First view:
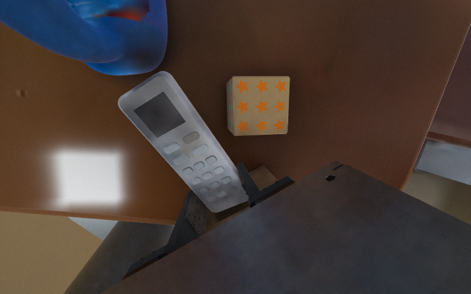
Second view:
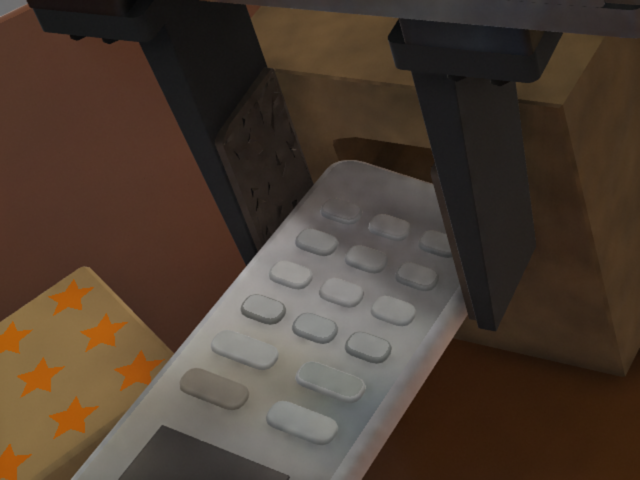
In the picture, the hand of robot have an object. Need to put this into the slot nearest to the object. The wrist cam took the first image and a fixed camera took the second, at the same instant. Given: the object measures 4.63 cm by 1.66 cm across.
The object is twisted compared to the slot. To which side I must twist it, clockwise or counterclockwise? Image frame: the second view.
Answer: Counterclockwise
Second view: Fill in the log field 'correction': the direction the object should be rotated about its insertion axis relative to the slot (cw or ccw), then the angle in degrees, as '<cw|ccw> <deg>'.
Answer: ccw 15
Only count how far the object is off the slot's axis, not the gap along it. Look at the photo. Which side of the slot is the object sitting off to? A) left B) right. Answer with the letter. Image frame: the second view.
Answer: B
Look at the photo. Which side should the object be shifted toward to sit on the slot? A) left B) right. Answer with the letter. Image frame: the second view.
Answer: A
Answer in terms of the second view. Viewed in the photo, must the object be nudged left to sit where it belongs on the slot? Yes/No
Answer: Yes
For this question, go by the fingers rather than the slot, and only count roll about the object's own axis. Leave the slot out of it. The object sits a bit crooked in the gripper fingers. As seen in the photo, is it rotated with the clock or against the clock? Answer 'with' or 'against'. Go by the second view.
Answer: with
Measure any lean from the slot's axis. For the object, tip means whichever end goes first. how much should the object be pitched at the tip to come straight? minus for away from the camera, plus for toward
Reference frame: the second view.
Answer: +13°
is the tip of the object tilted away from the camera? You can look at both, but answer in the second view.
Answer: yes
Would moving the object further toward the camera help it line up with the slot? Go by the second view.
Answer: Yes
